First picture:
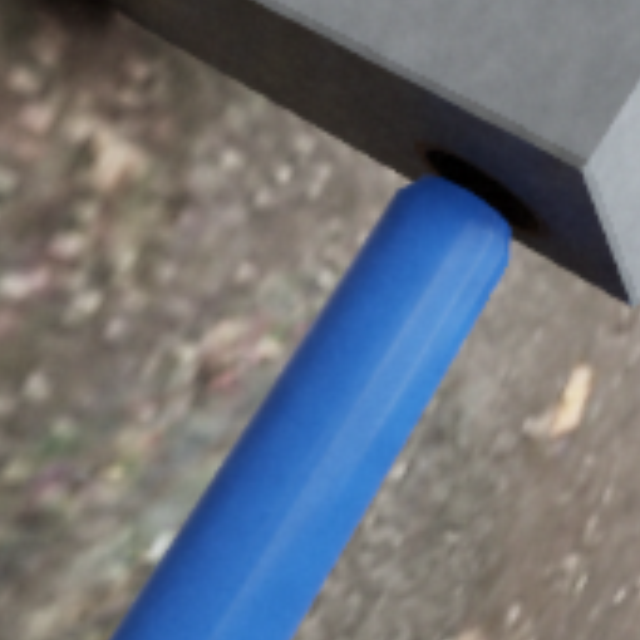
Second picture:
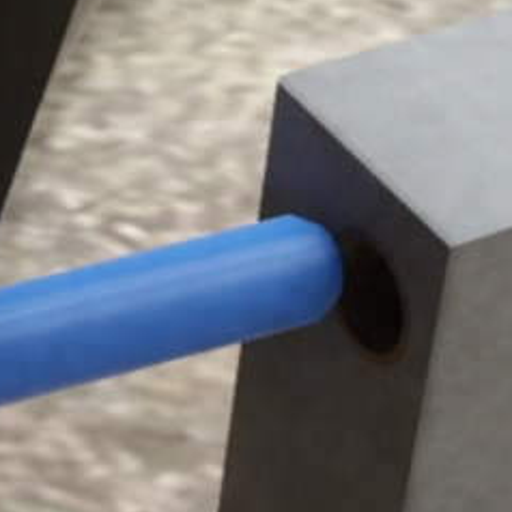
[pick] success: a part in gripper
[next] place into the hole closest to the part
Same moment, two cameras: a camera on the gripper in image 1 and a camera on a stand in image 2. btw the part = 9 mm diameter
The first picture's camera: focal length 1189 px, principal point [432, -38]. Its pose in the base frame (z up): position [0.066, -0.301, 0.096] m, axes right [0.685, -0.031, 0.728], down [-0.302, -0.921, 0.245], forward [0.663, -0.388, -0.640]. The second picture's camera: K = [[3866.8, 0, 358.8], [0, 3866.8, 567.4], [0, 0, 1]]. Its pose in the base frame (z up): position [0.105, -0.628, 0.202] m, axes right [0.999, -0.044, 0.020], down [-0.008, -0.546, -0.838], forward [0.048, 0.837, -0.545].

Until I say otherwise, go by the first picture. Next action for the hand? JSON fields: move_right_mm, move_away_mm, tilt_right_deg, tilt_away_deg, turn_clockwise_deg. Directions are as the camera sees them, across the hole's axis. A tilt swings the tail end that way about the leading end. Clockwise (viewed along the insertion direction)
{"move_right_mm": 0.4, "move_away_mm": 4.2, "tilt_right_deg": -2, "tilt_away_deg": 2, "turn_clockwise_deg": 0}
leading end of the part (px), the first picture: [466, 204]
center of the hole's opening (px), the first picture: [481, 190]
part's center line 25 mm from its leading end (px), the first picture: [256, 548]
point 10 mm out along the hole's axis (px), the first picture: [404, 307]
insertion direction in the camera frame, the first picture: [0.56, -0.75, 0.35]
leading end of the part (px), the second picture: [318, 264]
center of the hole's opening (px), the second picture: [367, 297]
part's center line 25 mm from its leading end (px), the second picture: [58, 332]
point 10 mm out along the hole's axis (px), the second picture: [267, 330]
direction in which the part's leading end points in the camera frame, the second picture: [0.82, -0.26, 0.52]
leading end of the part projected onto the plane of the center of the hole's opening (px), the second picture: [342, 256]
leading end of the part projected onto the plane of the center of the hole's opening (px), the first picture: [485, 176]
